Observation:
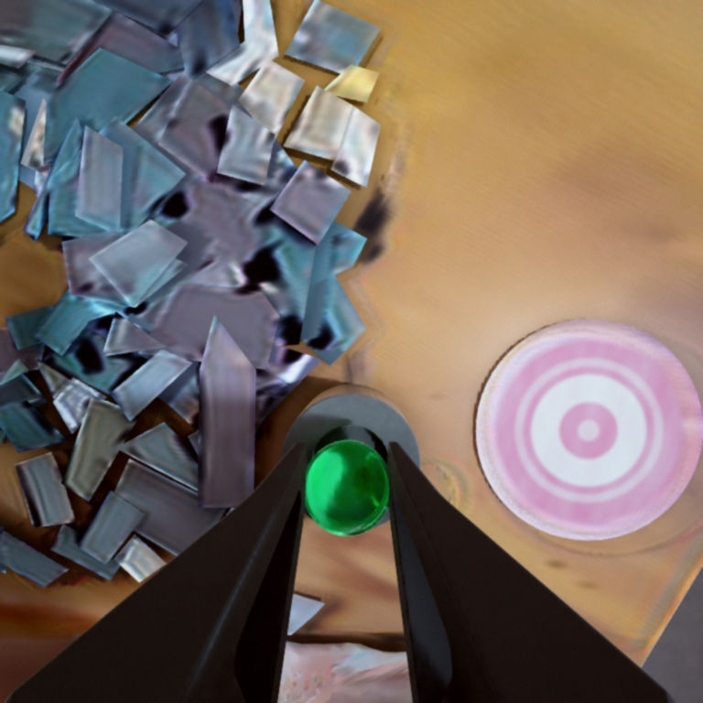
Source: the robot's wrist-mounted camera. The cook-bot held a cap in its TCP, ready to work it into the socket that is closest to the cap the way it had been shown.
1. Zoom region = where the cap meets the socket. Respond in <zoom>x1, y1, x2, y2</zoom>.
<zoom>240, 360, 430, 550</zoom>
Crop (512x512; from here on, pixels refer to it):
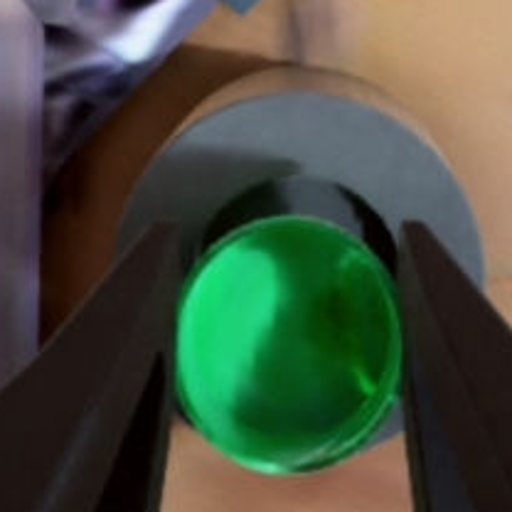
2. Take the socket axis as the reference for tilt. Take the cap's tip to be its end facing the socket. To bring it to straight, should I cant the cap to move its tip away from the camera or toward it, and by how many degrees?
Tip toward the camera, 15.0°
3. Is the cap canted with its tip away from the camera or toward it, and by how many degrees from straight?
Tip away from the camera, 15.0°
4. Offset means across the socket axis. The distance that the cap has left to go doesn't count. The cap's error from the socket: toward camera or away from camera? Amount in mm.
Away from camera, 2 mm.
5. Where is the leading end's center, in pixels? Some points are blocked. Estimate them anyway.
(291,326)
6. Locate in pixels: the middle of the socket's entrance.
(297,279)
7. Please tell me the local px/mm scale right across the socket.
6.7
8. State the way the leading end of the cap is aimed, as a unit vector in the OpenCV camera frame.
[0.02, 0.23, 0.97]
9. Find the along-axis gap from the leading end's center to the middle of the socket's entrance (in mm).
11
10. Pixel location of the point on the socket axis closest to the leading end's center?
(295,309)
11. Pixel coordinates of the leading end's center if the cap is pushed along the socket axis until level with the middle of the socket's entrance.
(294,295)
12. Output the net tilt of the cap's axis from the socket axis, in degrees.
15.0
